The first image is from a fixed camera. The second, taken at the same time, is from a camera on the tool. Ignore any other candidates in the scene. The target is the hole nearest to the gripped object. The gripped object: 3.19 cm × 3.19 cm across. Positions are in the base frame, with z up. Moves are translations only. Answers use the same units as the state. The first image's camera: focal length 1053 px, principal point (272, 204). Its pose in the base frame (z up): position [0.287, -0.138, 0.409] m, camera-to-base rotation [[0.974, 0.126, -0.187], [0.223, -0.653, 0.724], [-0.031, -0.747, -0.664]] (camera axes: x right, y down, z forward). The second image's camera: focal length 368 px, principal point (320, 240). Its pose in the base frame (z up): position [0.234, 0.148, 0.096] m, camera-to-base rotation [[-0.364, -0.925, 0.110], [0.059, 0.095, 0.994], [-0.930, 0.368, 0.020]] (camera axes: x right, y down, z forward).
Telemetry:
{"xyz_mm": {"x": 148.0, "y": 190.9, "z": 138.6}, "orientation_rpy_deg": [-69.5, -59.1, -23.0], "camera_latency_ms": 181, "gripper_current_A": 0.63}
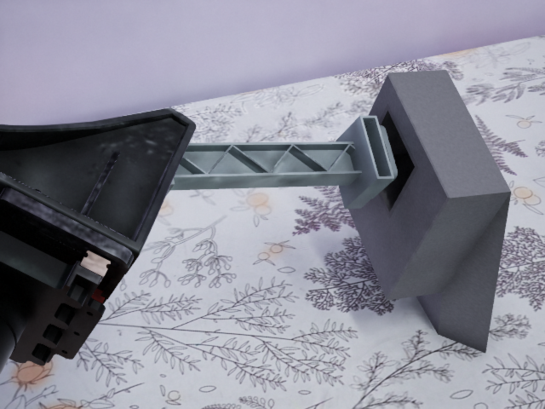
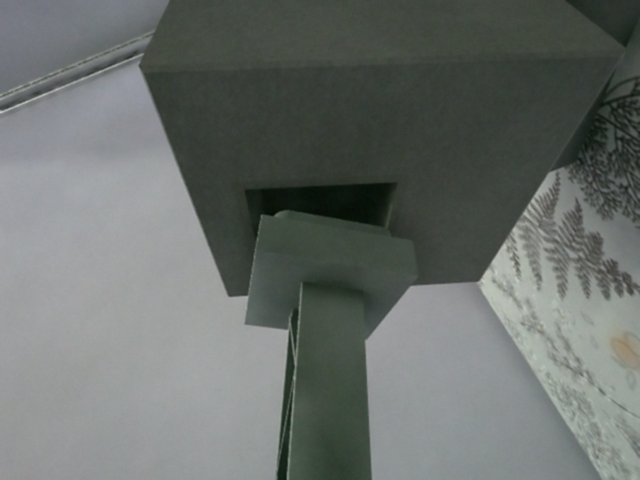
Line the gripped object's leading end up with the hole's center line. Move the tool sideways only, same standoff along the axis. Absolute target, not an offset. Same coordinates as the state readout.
{"x": 148.0, "y": 190.9, "z": 138.5}
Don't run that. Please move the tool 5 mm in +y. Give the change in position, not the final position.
{"x": 0.0, "y": 5.0, "z": 0.0}
